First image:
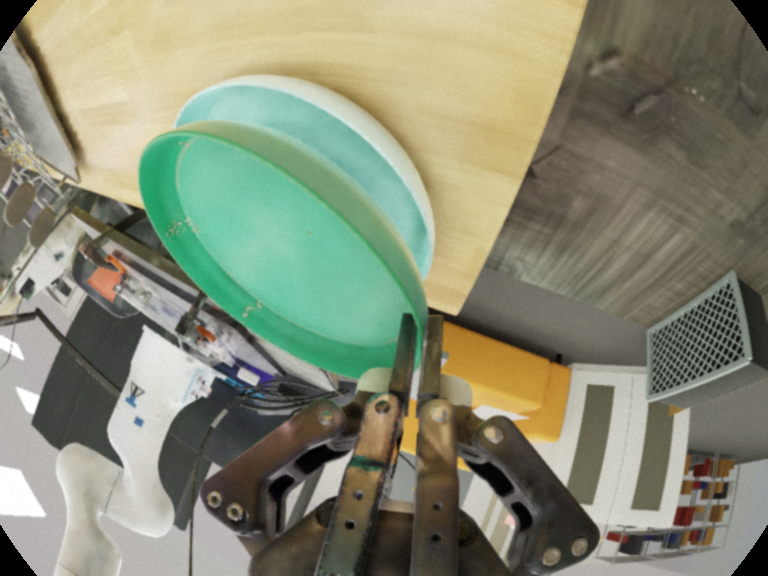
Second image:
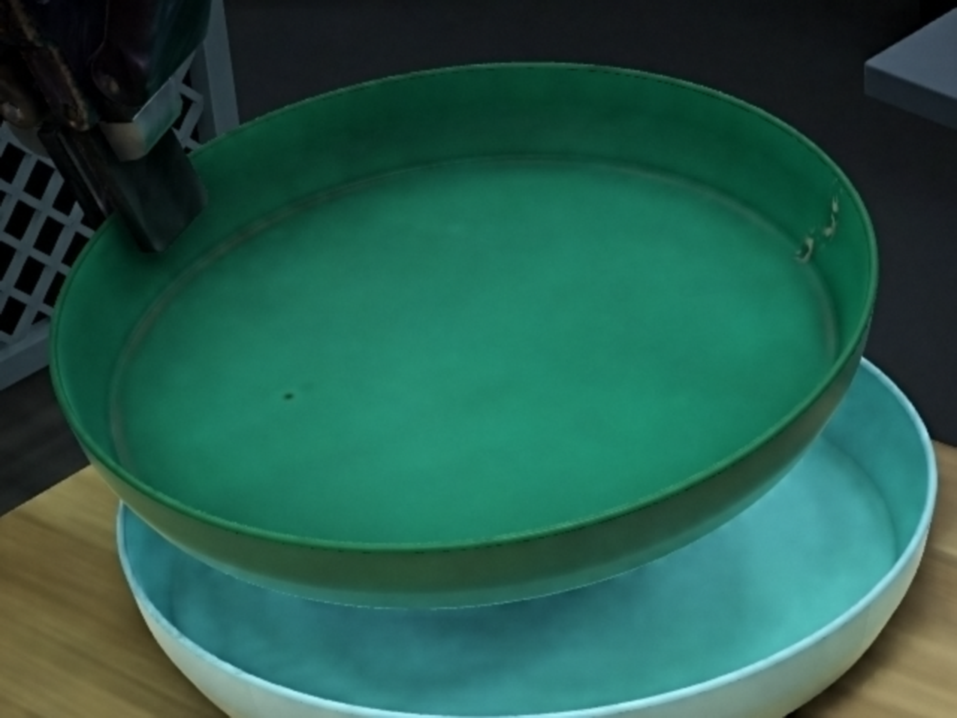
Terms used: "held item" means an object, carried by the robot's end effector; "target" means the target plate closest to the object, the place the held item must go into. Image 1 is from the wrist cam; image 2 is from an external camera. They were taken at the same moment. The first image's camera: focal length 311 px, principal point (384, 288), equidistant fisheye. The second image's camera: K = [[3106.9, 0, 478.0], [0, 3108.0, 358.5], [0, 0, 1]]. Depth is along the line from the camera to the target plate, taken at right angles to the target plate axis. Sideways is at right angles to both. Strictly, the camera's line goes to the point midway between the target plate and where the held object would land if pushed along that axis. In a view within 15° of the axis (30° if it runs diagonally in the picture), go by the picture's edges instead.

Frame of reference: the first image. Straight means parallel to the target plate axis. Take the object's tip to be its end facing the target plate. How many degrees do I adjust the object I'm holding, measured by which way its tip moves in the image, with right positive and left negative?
-6°

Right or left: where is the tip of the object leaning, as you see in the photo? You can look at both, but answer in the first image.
right

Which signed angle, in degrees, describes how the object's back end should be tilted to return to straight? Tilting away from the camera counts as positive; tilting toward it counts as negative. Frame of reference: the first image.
+4°
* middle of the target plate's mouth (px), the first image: (283, 220)
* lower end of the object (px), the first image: (281, 258)
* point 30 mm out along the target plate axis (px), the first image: (257, 259)
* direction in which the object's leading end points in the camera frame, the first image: [0.40, -0.75, 0.53]
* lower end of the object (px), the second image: (472, 366)
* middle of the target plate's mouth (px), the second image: (523, 476)
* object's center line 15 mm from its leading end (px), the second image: (464, 311)
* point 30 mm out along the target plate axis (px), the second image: (513, 360)
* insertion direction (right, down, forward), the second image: [0.08, 0.87, 0.49]
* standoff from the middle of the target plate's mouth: 24 mm
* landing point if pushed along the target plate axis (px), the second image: (480, 458)
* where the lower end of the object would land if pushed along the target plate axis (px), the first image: (302, 226)

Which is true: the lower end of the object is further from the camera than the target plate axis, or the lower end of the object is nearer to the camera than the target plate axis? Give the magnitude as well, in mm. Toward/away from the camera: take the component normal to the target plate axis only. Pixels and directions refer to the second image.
10 mm further

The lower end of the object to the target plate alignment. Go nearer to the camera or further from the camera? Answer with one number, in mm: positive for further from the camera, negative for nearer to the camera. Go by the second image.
-10

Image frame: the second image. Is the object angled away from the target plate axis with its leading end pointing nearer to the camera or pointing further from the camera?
further

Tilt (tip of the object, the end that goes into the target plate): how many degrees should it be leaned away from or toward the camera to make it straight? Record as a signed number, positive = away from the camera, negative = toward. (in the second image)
-6°
